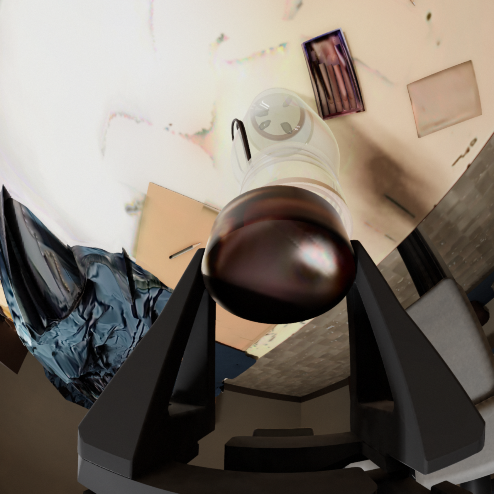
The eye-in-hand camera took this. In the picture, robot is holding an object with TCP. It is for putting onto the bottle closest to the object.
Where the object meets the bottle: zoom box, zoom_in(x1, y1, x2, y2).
zoom_in(170, 140, 400, 370)
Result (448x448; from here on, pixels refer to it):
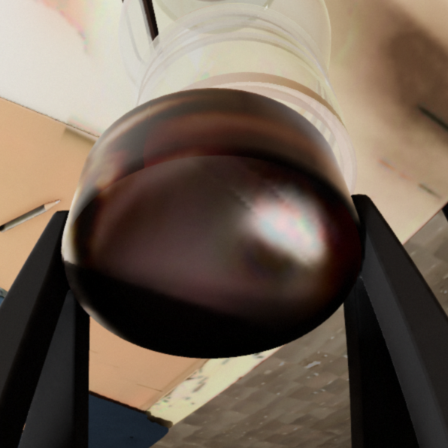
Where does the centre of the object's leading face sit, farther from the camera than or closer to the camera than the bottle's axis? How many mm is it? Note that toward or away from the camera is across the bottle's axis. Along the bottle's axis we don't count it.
3 mm farther
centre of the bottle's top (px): (244,188)
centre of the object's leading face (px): (211,205)
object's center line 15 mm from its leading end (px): (212,259)
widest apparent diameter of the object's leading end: 260 px
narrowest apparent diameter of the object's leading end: 204 px
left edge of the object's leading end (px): (83,214)
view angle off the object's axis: 40°
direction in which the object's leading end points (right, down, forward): [0.07, -0.65, 0.75]
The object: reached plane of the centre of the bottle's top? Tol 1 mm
yes
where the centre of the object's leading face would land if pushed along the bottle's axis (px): (210,204)
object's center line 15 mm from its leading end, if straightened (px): (211,259)
